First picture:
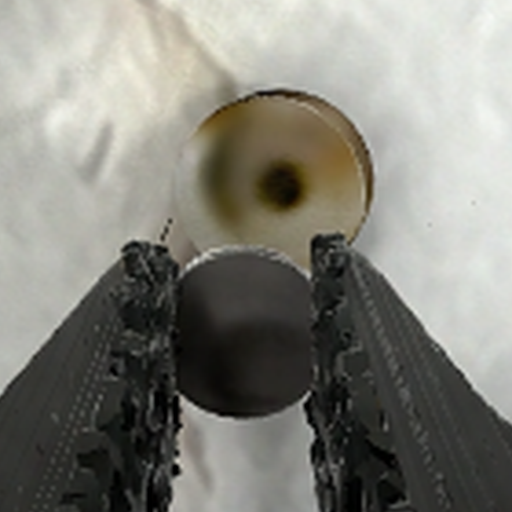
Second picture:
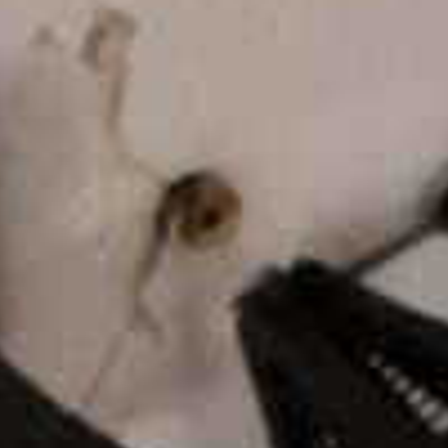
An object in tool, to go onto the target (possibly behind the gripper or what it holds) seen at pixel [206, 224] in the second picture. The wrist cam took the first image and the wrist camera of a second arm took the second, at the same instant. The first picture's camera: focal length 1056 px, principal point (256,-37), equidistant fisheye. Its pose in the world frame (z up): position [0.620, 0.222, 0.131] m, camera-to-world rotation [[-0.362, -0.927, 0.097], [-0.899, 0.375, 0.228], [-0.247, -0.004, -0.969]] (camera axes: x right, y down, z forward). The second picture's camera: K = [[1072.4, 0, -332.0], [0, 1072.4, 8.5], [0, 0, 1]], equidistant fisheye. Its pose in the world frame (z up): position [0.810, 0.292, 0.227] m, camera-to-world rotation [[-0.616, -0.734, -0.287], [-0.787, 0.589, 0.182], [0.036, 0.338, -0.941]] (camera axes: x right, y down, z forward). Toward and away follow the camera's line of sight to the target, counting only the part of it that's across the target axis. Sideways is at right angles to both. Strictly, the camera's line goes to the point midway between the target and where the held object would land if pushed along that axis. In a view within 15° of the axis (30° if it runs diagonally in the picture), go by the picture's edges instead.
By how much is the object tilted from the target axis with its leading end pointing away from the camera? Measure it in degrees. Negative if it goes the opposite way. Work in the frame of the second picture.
-3

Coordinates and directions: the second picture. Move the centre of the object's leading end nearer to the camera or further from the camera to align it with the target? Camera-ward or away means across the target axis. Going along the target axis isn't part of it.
nearer

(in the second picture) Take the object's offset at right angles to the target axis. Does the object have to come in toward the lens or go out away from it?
in

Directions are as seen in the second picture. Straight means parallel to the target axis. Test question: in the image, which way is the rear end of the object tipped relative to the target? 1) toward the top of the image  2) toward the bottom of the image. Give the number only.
1

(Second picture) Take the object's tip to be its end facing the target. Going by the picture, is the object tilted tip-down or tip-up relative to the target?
tip-down
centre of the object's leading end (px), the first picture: (243,327)
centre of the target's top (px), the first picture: (267,193)
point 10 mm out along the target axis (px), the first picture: (246,211)
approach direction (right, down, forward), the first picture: [0.25, 0.00, 0.97]
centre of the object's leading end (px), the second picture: (261,294)
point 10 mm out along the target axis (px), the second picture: (222,243)
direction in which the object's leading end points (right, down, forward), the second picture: [-0.25, -0.18, 0.95]
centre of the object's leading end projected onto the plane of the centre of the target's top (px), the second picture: (218,244)
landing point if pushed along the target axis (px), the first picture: (296,261)

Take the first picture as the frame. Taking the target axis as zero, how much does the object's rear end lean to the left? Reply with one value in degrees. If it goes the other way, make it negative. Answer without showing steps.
-14

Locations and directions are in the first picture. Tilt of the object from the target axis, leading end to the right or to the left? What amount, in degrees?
14° left
